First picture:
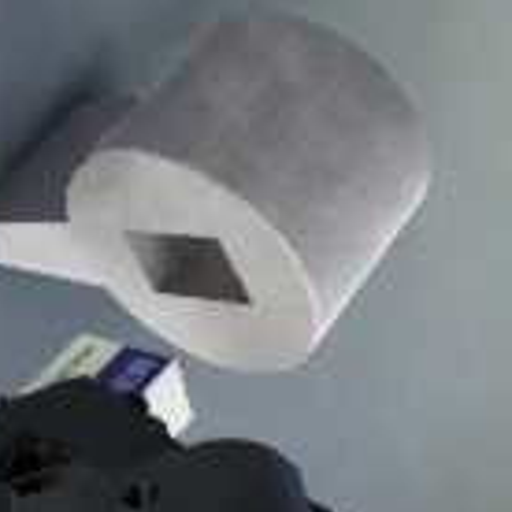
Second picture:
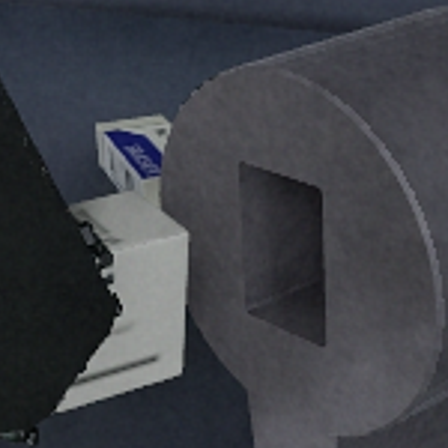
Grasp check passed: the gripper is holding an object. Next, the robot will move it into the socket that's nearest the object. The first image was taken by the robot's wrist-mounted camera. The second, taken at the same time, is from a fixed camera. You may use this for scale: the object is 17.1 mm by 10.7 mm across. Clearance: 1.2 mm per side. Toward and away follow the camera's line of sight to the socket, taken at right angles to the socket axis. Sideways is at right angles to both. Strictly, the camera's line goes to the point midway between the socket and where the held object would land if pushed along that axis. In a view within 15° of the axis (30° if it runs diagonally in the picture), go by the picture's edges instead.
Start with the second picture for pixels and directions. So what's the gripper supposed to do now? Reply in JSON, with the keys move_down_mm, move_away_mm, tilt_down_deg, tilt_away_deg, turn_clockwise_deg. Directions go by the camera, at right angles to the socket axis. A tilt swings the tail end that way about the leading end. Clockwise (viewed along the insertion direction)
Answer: {"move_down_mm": 2.2, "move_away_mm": 4.0, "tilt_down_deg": 5, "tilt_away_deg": -6, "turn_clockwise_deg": -8}
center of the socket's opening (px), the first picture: (185, 266)
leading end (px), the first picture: (137, 374)
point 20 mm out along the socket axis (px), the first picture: (109, 360)
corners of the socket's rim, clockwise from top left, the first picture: (119, 229), (218, 237), (253, 305), (155, 293)
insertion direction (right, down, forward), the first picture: [0.60, -0.65, 0.47]
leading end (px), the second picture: (159, 280)
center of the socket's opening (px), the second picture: (281, 253)
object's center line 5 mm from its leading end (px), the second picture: (118, 292)
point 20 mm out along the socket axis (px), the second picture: (146, 308)
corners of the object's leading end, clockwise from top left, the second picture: (135, 187), (191, 230), (184, 375), (131, 325)
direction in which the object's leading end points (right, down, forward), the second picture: [0.90, -0.18, 0.39]
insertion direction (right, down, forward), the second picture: [0.84, -0.23, 0.50]
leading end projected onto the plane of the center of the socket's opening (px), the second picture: (295, 227)
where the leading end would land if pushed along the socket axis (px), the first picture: (211, 280)
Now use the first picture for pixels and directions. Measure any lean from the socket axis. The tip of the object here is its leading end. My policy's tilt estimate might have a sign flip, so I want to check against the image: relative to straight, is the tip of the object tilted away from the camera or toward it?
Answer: The tip is tilted away from the camera.
